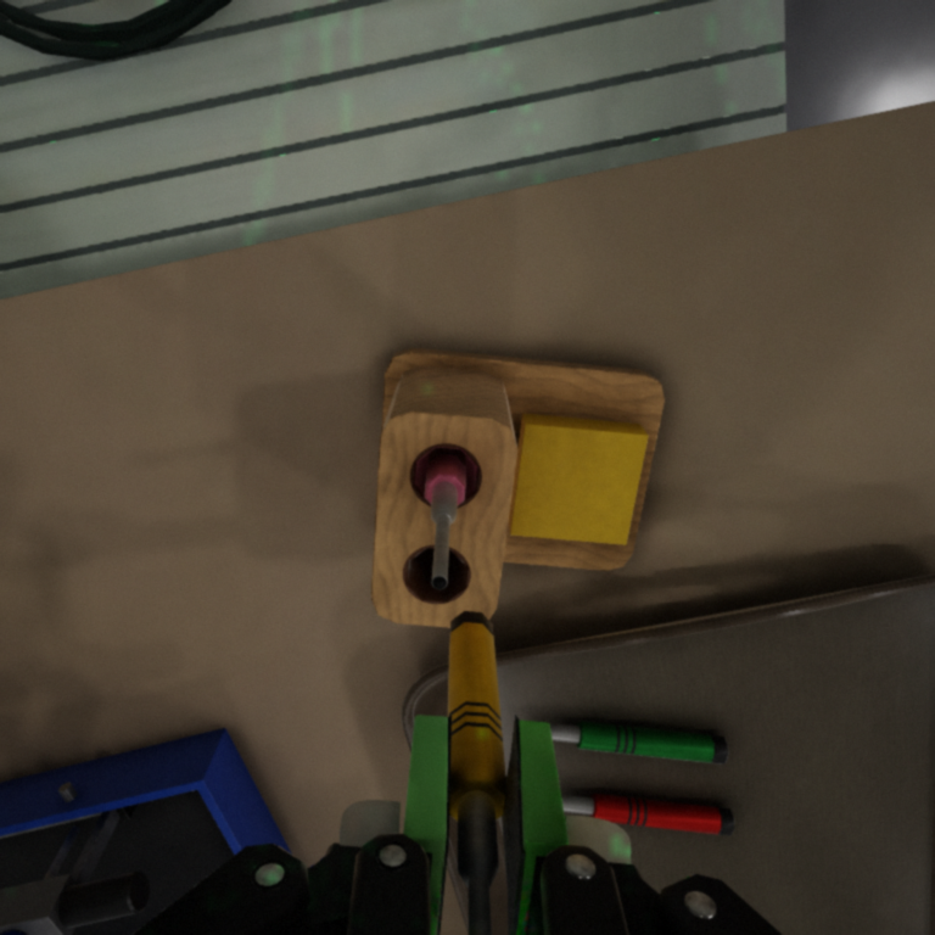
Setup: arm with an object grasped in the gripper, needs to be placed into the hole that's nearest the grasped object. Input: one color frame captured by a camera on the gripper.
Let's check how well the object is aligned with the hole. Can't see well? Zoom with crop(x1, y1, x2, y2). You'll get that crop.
crop(290, 490, 580, 780)
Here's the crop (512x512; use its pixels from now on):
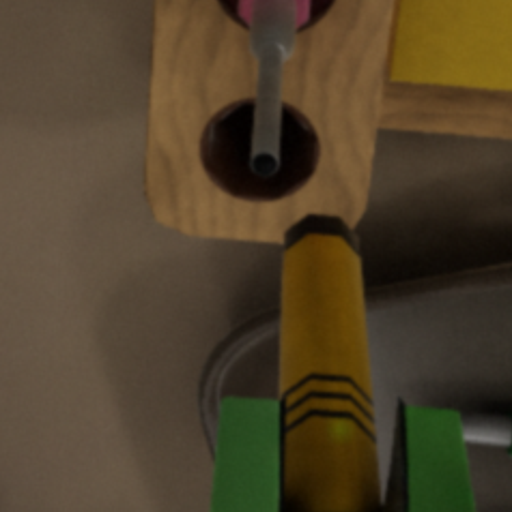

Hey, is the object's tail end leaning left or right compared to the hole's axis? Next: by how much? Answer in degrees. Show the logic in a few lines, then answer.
Leading end at (320, 244)
50 mm back along its center line: (325, 424)
If it were straight, that would be at (323, 449)
The difference has a component of 1.4 px right
At about 7.1 px/mm, that's 1.4 / 7.1 = 0.2 mm
Its tail end leans asin(0.2 / 50) = 0° that way
So: 0°

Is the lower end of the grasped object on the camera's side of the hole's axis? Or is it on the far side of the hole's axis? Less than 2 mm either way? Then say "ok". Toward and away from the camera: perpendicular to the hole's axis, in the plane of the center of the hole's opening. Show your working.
Leading end at (320, 244), hole at (259, 150)
Gap along the axis ≈ 33.4 mm
Pushed straight in, it lands at (318, 149)
Its miss has a component of 2.6 px towards the camera
Scale that way ≈ 4.3 px/mm
Offset = 2.6 / 4.3 = 0.6 mm
So: ok

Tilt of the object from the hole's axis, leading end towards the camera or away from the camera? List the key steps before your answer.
If it were straight, the object would be seen about 34° from end-on
It's seen about 30° from end-on
Its tail end leans 34 - 30 = 4° towards the camera, so its leading end points away from the camera
So: away

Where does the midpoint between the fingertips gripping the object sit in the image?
(332, 471)

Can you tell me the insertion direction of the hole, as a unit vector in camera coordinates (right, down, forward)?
[0.00, -0.37, 0.93]

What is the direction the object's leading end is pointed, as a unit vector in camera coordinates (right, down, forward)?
[-0.01, -0.29, 0.96]

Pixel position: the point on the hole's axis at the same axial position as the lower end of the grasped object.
(253, 246)
